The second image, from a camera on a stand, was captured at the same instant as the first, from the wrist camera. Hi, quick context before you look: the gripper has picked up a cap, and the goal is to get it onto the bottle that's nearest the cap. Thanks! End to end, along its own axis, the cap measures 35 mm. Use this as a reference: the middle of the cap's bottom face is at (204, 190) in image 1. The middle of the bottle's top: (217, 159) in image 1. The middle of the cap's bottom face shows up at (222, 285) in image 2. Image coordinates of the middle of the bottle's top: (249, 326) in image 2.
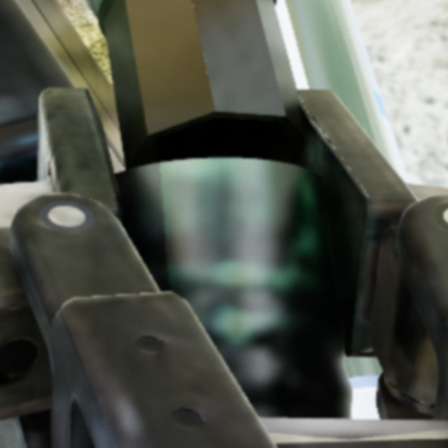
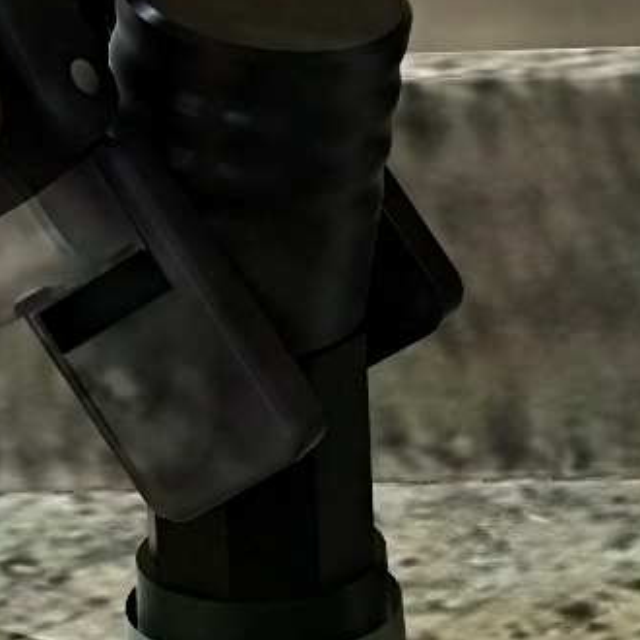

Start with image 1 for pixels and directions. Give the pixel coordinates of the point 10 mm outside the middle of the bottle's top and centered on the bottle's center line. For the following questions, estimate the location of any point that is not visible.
(230, 224)

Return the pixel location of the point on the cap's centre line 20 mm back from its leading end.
(217, 343)

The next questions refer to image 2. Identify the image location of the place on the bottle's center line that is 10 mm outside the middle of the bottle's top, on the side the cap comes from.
(245, 239)

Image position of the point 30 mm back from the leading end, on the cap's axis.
(260, 34)

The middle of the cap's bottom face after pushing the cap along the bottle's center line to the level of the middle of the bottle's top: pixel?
(225, 334)

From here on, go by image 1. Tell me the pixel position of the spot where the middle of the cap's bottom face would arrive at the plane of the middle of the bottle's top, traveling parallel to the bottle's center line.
(197, 154)

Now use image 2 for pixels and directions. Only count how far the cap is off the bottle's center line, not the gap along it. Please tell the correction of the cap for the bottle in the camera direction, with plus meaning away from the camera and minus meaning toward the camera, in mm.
+2.0 mm

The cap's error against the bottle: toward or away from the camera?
Toward

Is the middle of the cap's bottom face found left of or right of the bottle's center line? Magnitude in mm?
left, 2.7 mm

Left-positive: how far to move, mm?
-2.7 mm

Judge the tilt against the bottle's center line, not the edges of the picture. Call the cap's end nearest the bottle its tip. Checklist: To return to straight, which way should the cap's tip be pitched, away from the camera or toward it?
The tip should be pitched 9° toward the camera.

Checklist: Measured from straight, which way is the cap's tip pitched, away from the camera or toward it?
The tip is pitched 9° away from the camera.

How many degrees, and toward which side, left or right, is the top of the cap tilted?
10 degrees, right
